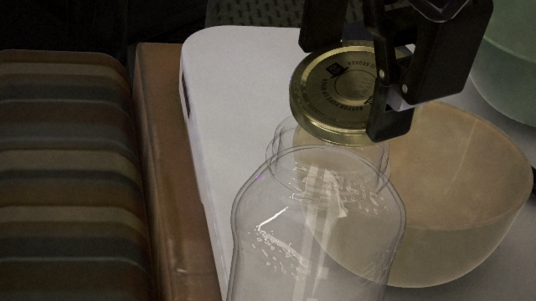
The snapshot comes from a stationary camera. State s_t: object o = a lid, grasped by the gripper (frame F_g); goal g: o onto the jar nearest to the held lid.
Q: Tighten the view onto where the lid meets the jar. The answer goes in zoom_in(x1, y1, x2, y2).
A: zoom_in(200, 0, 500, 300)
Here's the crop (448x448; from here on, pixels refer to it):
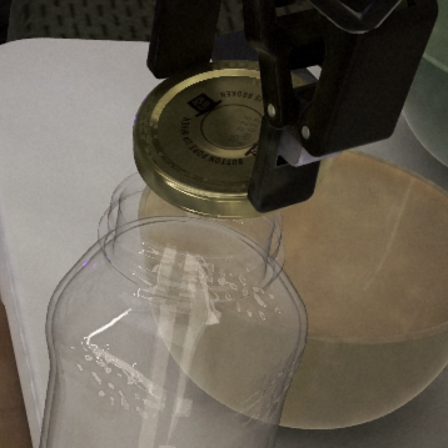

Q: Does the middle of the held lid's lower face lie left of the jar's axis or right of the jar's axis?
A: Right

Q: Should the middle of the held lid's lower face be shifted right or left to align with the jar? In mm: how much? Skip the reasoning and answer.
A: Left, 7.9 mm

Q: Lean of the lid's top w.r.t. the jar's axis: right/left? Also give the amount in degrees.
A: Left, 8°

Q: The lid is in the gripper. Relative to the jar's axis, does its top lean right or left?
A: Left

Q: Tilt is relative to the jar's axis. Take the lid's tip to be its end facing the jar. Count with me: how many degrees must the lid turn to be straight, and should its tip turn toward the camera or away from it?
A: 15 degrees, toward the camera.

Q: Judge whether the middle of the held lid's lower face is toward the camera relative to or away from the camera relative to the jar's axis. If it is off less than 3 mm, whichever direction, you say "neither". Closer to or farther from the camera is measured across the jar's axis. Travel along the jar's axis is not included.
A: Away

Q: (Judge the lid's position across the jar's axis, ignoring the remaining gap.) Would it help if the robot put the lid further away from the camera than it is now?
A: No
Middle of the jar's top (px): [197, 209]
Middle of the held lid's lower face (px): [233, 147]
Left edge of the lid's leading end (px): [134, 139]
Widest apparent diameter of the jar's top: 173 px
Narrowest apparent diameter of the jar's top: 92 px
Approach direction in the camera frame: [-0.13, 0.83, 0.54]
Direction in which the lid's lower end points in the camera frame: [0.05, 0.68, 0.73]
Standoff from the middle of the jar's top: 15.5 mm
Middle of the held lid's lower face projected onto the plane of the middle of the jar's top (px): [226, 186]
